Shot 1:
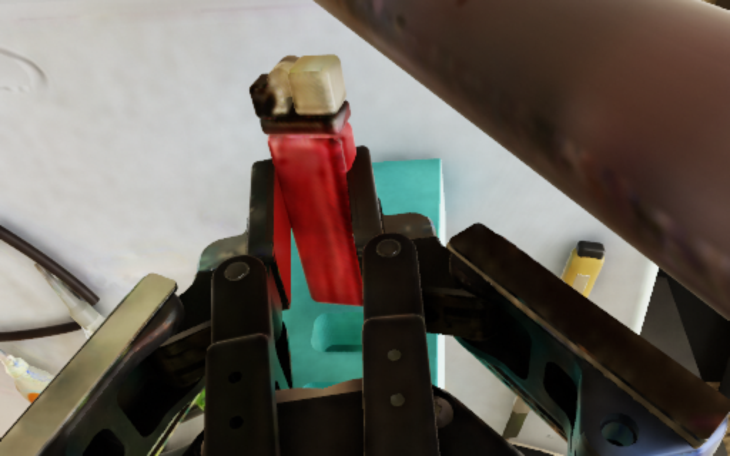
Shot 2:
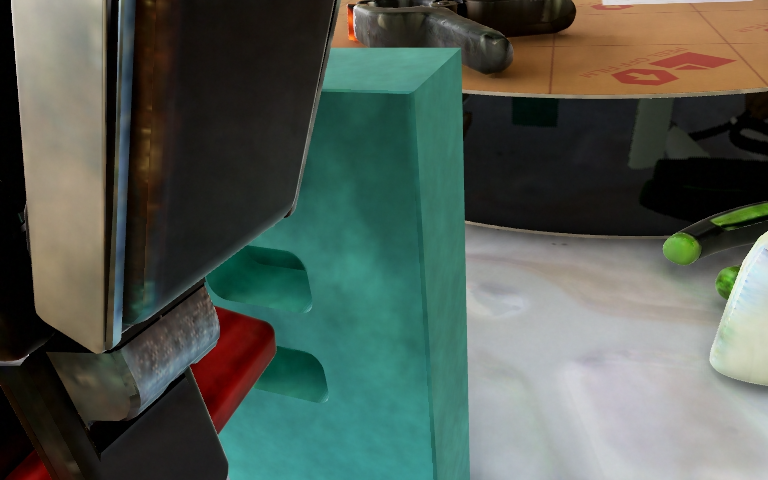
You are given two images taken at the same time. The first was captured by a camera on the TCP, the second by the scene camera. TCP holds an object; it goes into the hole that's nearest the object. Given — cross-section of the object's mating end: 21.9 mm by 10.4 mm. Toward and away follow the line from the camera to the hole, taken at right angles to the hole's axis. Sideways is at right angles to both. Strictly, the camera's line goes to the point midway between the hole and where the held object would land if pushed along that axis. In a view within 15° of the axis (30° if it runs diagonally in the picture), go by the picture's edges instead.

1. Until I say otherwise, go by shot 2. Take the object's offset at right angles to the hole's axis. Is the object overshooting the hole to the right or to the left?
right
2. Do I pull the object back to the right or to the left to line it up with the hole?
left
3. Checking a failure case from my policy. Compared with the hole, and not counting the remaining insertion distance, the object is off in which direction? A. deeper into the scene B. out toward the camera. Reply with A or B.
A
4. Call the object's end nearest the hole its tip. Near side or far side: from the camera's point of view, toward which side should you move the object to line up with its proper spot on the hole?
Near side
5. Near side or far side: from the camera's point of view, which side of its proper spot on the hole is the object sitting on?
Far side
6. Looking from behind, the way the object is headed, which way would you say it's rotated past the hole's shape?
Clockwise.
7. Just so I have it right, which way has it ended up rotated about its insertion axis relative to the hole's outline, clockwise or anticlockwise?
Clockwise
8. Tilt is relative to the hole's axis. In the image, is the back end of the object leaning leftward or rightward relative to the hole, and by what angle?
Rightward, 4°
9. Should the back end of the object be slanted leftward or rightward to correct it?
It should be slanted leftward.
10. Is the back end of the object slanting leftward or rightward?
It slants rightward.
